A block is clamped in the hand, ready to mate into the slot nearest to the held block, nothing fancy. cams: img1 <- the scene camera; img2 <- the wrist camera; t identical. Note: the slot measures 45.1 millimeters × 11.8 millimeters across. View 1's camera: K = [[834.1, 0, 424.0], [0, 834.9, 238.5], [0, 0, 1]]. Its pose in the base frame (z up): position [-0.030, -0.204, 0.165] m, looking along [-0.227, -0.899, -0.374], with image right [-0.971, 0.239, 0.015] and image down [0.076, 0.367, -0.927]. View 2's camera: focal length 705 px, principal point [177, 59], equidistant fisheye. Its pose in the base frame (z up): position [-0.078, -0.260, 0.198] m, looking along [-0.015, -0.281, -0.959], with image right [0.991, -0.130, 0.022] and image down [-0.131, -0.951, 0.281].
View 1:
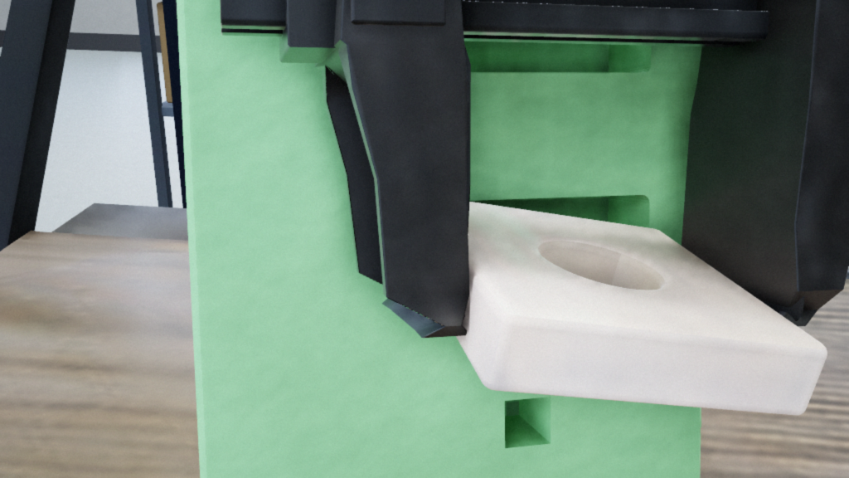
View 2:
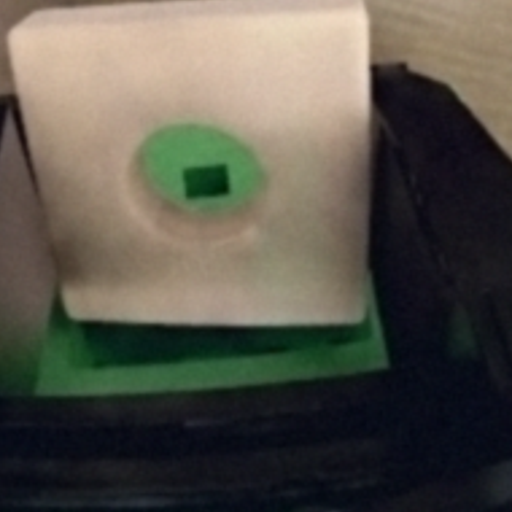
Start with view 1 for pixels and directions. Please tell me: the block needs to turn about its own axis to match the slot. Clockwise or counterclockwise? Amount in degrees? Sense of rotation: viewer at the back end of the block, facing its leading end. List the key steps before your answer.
Across its leading end, its midline runs from [528, 266] to [543, 210]
Matched to the slot, that would run from [533, 266] to [538, 210]
So it's rolled about 10° clockwise
Answer: Counterclockwise, 10°
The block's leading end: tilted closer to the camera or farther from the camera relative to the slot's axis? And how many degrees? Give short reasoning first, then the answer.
Leading end at [536, 238]
30 mm back along its center line: [616, 317]
If it were straight, that would be at [620, 262]
The difference has a component of 15.4 px farther from the camera
At about 7.04 px/mm, that's 15.4 / 7.04 = 2.2 mm
Its back end leans asin(2.2 / 30) = 4° that way, so its leading end points closer to the camera
Answer: Closer, 4°
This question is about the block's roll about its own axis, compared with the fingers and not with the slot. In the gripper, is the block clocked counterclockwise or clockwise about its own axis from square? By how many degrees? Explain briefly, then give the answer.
Across its leading end, its midline runs from [528, 266] to [543, 210]
Square in the fingers, that would run from [533, 266] to [539, 210]
So it's rolled about 10° clockwise
Answer: Clockwise, 10°
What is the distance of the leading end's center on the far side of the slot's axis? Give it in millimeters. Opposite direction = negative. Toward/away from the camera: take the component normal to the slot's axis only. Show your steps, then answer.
View 1: leading end at [536, 238], slot at [526, 233]
View 2: leading end at [215, 307], slot at [217, 326]
Let g be the gap along the axis, d the offset away from view 1's camera, and s the offset downward in view 1
s ≈ 0.3 mm
In view 1 it looks 1.7 mm out along the axis: 0.36 g + 0.93 d = 1.7
In view 2 it looks 2.9 mm out along the axis: 0.59 g + 0.27 d + 0.76 s = 2.9
Solving: g = 4.5 mm, d = 0.1 mm
Answer: 0.1
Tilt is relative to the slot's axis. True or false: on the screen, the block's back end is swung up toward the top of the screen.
False
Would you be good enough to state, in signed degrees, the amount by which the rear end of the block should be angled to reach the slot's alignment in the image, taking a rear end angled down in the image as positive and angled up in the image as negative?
-14°
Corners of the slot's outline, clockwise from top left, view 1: [394, 203], [649, 194], [649, 262], [396, 275]
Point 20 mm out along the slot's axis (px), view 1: [574, 247]
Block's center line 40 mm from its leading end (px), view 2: [184, 41]
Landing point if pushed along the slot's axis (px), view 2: [217, 324]
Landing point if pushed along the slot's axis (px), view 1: [526, 236]
